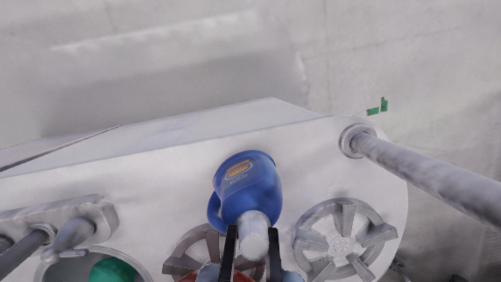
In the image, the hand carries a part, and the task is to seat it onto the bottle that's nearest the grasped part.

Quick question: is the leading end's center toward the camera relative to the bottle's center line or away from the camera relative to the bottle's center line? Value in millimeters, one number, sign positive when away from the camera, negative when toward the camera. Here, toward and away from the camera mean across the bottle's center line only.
0.3
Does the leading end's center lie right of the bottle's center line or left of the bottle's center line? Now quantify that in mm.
Left, 0.2 mm
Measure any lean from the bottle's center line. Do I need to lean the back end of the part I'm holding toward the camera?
No.
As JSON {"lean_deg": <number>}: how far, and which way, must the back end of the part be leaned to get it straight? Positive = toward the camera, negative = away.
{"lean_deg": -6}
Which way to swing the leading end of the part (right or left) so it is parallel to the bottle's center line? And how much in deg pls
Left, 1°
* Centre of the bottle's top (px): (252, 223)
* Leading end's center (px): (252, 226)
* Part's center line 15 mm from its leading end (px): (253, 239)
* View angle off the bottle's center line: 38°
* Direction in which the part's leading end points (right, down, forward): [-0.02, -0.19, 0.98]
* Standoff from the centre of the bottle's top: 2.8 mm
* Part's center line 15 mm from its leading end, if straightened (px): (254, 241)
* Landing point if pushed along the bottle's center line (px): (252, 223)
